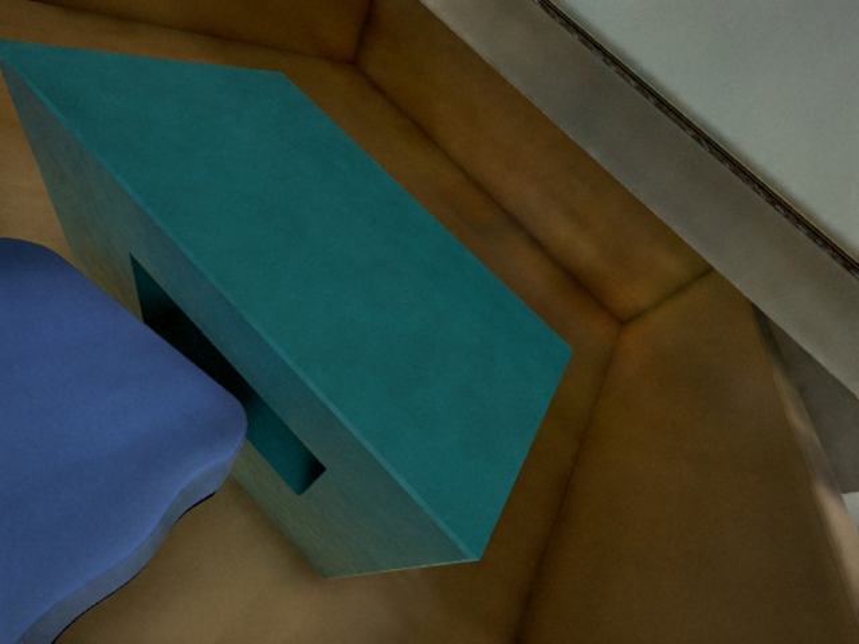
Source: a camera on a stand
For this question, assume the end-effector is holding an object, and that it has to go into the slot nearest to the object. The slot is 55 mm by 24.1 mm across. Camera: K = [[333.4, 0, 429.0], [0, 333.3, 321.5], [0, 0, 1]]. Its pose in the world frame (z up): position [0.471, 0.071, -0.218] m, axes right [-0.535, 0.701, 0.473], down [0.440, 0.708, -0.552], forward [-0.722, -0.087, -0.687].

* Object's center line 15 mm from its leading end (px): (47, 411)

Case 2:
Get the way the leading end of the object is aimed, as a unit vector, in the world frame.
[-0.98, -0.14, -0.11]
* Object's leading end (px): (149, 357)
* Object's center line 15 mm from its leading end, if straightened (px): (40, 406)

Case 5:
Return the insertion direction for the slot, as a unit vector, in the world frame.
[-1.00, 0.00, 0.00]

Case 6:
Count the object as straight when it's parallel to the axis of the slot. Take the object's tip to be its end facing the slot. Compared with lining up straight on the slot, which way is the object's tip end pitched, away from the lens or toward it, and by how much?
Away from the lens, 9.2°
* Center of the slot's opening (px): (220, 384)
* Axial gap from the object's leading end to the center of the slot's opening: 6.4 mm

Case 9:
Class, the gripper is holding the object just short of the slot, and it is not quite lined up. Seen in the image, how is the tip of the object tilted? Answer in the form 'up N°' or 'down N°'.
up 5.0°

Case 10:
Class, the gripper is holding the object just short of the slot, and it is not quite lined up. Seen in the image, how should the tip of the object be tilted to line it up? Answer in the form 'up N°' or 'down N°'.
down 5.0°

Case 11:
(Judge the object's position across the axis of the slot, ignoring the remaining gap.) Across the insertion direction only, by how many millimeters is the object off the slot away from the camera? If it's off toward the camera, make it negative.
+3.4 mm

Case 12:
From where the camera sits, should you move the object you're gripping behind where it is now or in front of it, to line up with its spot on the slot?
In front
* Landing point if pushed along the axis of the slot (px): (184, 341)

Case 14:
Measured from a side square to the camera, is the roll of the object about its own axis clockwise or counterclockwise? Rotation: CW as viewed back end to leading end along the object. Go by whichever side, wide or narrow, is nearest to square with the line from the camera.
Counterclockwise

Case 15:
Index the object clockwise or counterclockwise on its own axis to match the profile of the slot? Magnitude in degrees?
Counterclockwise, 0.1°
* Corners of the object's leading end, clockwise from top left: (44, 236), (253, 405), (232, 453), (63, 318)
